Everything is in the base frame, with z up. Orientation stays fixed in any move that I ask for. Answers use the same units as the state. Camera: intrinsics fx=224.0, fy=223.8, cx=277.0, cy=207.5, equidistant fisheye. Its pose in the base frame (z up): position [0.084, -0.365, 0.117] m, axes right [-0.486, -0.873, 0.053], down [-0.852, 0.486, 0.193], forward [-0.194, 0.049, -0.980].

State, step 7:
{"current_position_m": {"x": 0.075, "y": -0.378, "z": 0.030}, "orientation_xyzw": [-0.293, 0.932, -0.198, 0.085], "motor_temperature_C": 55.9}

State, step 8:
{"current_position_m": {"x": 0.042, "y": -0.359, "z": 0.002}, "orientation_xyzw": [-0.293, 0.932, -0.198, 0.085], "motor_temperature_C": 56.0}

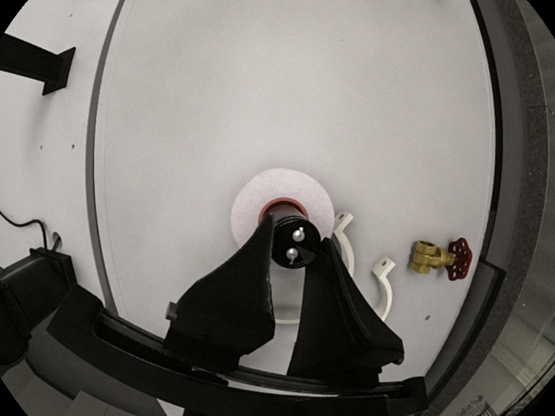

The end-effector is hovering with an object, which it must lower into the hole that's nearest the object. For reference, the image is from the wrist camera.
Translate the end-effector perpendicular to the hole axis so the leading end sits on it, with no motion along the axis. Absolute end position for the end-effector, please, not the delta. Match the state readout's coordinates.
{"x": 0.042, "y": -0.359, "z": 0.002}
